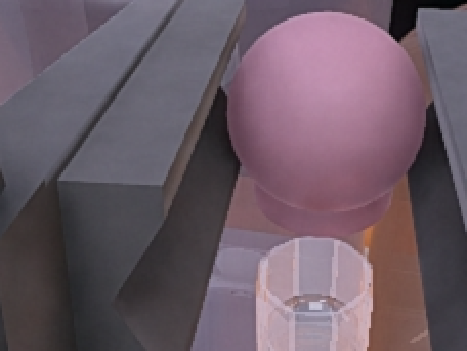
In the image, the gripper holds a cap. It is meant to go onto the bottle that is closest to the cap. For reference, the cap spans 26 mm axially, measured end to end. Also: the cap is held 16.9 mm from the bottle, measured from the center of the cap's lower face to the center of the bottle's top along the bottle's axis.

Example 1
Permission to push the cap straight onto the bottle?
Yes. It's lined up and straight, so guide it straight on.
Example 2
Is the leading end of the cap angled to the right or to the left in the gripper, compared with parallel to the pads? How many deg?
0°
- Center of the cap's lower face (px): (322, 190)
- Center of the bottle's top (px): (316, 274)
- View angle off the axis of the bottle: 43°
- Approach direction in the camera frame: [-0.06, 0.74, 0.67]
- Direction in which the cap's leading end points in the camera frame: [-0.06, 0.74, 0.67]
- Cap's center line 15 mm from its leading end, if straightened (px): (327, 101)
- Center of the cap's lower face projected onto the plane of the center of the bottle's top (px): (318, 274)
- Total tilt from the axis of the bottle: 0°
